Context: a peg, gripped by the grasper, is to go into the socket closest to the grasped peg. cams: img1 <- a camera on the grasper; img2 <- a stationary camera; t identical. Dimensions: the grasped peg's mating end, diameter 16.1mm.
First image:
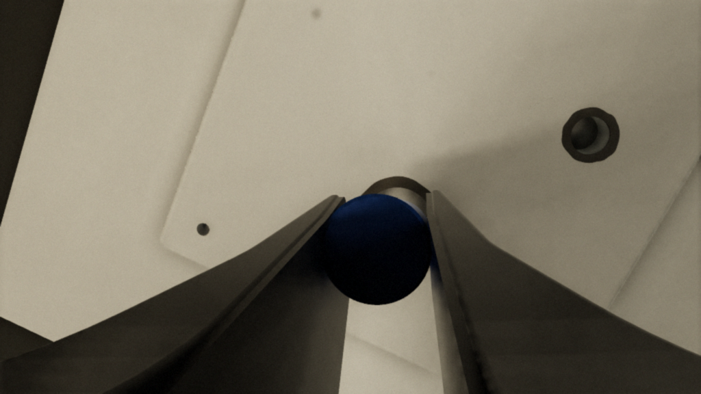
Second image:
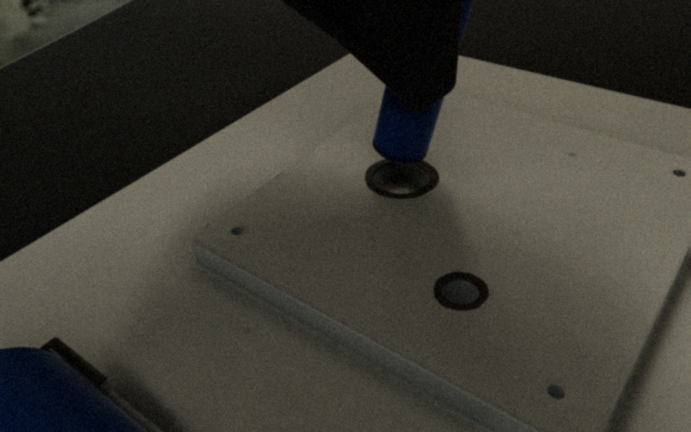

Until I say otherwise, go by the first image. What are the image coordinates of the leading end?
[395, 233]
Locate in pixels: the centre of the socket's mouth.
[397, 221]
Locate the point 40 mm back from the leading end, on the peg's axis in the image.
[379, 244]
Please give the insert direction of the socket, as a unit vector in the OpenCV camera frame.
[0.13, -0.20, 0.97]
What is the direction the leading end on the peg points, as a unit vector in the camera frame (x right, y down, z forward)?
[0.14, 0.02, 0.99]
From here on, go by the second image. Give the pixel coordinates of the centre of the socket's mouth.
[400, 176]
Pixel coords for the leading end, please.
[399, 148]
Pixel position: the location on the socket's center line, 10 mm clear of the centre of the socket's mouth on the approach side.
[400, 148]
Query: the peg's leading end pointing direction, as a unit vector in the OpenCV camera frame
[-0.17, 0.75, 0.64]
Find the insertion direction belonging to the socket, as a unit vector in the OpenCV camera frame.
[0.06, 0.78, 0.62]
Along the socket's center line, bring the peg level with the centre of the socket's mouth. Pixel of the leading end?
[399, 176]
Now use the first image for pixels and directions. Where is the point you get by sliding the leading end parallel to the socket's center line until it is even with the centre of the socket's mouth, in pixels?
[397, 223]
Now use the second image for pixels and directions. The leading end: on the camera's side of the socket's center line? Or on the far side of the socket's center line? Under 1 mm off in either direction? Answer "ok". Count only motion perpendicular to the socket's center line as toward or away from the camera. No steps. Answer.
ok
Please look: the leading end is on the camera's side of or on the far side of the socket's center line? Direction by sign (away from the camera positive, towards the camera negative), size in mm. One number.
0.0
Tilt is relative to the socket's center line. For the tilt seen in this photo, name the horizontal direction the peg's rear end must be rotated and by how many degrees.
Left, 13°
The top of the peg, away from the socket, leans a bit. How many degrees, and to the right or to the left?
13° to the right
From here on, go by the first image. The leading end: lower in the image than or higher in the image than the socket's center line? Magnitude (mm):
lower, 0.5 mm
